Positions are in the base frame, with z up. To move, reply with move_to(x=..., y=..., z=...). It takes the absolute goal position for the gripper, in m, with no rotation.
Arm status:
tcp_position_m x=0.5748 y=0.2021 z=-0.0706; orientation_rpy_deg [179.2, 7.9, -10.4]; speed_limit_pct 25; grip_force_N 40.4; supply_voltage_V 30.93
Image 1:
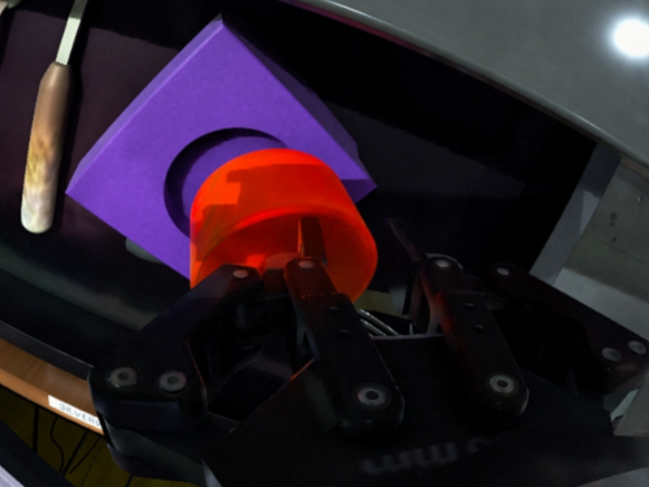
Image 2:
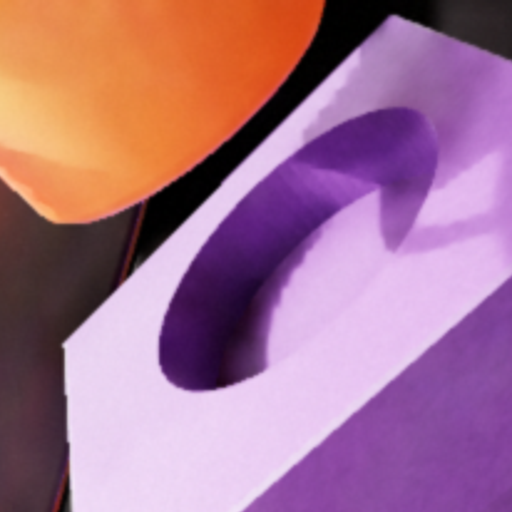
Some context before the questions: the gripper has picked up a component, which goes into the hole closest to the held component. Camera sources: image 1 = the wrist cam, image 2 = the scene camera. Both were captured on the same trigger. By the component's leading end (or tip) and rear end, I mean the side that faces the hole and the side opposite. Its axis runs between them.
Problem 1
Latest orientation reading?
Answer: [179.2, 7.9, -10.4]
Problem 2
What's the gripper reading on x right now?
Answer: 0.5748 m
